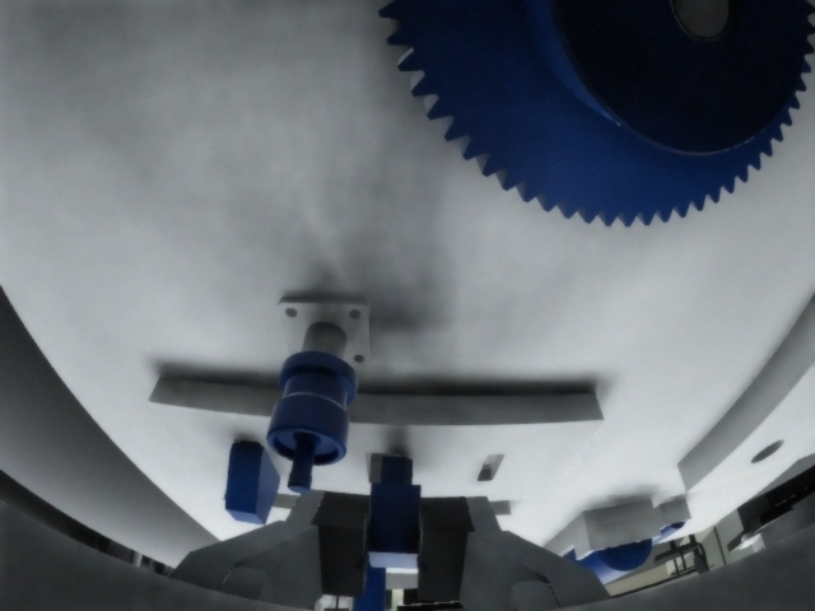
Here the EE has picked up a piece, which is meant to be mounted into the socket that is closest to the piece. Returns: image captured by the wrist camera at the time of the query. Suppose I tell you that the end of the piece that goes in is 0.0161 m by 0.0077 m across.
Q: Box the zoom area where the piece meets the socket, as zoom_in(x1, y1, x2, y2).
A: zoom_in(280, 391, 500, 611)
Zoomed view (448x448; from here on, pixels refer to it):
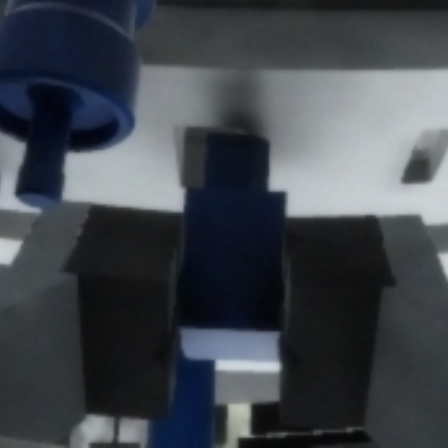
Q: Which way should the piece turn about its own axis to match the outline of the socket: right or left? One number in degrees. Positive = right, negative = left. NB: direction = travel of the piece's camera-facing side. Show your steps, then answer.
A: Across its leading end, its midline runs from (209, 158) to (268, 160)
Matched to the socket, that would run from (209, 158) to (268, 160)
So it's rolled about 0°
Answer: 0
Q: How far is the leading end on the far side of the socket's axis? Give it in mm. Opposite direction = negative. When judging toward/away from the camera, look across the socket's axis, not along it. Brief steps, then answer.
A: Leading end at (238, 159), socket at (216, 161)
Gap along the axis ≈ 1.1 mm
Pushed straight in, it lands at (239, 152)
Its miss has a component of 9.9 px toward the camera
Scale that way ≈ 3.19 px/mm
Offset = 9.9 / 3.19 = 3.1 mm
Answer: -3.1
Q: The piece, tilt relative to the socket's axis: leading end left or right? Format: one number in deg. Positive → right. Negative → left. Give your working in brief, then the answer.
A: Leading end at (238, 159)
20 mm back along its center line: (232, 305)
If it were straight, that would be at (234, 304)
The difference has a component of 2.4 px left
At about 8.42 px/mm, that's 2.4 / 8.42 = 0.3 mm
Its tail end leans asin(0.3 / 20) = 1° that way, so its leading end points right
Answer: 1
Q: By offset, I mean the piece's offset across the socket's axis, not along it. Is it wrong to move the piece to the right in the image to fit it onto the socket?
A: Yes
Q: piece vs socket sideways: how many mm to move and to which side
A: 3.0 mm, left
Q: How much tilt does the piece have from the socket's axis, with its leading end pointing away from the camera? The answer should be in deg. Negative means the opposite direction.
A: -2
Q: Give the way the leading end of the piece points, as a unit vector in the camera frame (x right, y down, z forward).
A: [0.03, -0.67, 0.74]
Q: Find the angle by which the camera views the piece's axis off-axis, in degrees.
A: 66 deg
